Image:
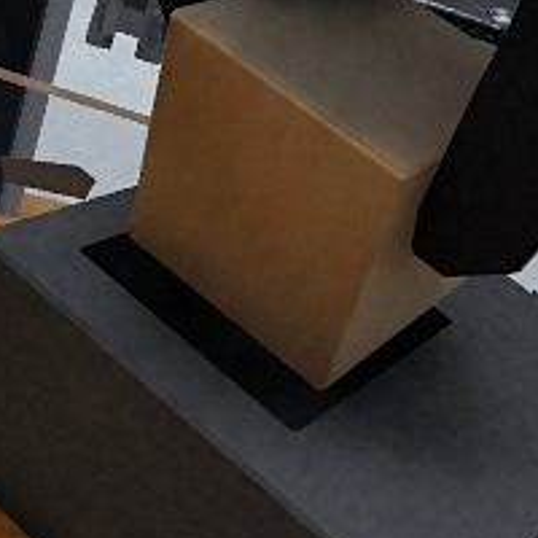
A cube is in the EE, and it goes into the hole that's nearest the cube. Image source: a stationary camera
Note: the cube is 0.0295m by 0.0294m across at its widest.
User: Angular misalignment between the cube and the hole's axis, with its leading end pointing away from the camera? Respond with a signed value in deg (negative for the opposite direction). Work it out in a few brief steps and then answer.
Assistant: Leading end at [307, 259]
20 mm back along its center line: [352, 127]
If it were straight, that would be at [368, 122]
The difference has a component of 9.2 px toward the camera
At about 3.99 px/mm, that's 9.2 / 3.99 = 2.3 mm
Its rear end leans asin(2.3 / 20) = 7° that way, so its leading end points away from the camera
Answer: 7
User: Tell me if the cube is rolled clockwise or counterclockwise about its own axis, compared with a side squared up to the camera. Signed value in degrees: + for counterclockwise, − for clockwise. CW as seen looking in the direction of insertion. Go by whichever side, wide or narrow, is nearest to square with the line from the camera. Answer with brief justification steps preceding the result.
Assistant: Across its leading end, its midline runs from [219, 192] to [401, 332]
Square to the camera, that would run from [187, 221] to [423, 296]
So it's rolled about 29° clockwise
Answer: -29
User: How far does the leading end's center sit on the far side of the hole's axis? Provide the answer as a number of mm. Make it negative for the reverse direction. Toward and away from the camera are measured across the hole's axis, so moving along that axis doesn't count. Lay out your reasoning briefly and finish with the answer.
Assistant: Leading end at [307, 259], hole at [281, 288]
Gap along the axis ≈ 3.4 mm
Pushed straight in, it lands at [298, 281]
Its miss has a component of 13.5 px away from the camera
Scale that way ≈ 4.93 px/mm
Offset = 13.5 / 4.93 = 2.7 mm
Answer: 2.7
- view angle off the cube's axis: 49 degrees
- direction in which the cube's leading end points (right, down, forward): [-0.35, 0.75, 0.56]
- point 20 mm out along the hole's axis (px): [339, 152]
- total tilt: 8 degrees
